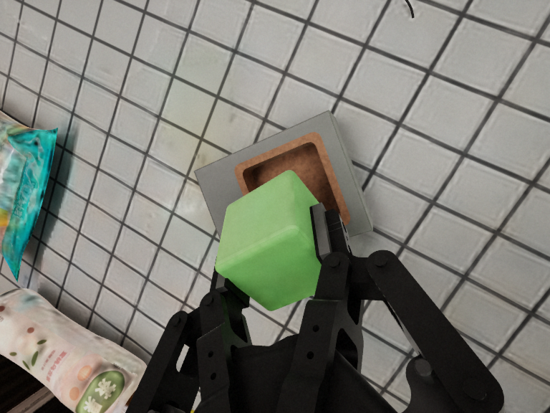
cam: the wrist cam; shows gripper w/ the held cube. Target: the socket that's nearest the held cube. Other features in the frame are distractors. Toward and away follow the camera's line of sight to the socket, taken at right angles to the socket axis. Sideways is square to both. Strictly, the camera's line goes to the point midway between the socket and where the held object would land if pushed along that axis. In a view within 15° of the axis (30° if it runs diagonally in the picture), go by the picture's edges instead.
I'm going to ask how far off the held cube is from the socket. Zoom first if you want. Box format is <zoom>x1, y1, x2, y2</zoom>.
<zoom>160, 70, 380, 290</zoom>
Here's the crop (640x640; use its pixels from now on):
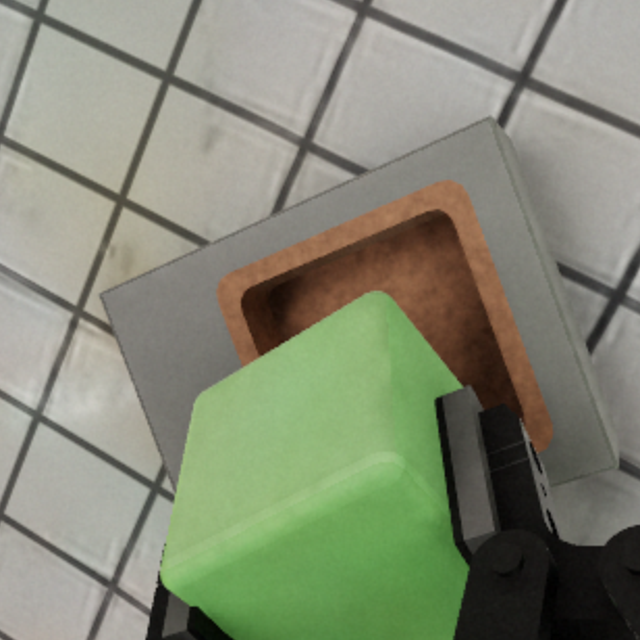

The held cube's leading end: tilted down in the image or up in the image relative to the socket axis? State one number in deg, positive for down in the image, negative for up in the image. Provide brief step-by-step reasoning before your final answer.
Leading end at (348, 412)
50 mm back along its center line: (350, 600)
If it were straight, that would be at (262, 462)
The difference has a component of 169.0 px down in the image
At about 5.96 px/mm, that's 169.0 / 5.96 = 28.4 mm
Its back end leans asin(28.4 / 50) = 35° that way, so its leading end points up in the image
Answer: -35

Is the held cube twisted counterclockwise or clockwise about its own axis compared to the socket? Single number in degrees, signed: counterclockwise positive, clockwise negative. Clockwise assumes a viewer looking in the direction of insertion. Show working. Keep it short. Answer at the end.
Across its leading end, its midline runs from (262, 460) to (443, 361)
Matched to the socket, that would run from (252, 449) to (452, 374)
So it's rolled about 9° counterclockwise
Answer: +9

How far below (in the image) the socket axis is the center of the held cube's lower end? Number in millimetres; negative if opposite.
+7.8

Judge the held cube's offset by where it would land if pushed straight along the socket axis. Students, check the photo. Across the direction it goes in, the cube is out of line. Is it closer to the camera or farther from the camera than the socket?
Farther

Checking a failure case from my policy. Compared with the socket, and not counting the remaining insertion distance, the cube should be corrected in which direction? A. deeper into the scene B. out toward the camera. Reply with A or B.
B

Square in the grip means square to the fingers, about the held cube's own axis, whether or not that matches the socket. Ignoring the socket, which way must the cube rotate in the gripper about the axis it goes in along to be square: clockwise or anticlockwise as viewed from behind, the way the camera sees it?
clockwise

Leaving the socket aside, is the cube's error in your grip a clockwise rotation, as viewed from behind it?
No

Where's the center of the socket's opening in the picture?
(377, 359)

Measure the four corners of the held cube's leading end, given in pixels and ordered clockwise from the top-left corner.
(193, 394), (380, 281), (499, 431), (323, 518)

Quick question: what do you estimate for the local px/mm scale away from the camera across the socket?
4.1

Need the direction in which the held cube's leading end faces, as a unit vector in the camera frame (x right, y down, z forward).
[0.01, -0.63, 0.77]

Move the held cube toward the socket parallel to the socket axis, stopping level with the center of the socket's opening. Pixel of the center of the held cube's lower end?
(370, 400)

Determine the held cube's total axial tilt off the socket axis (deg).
35°
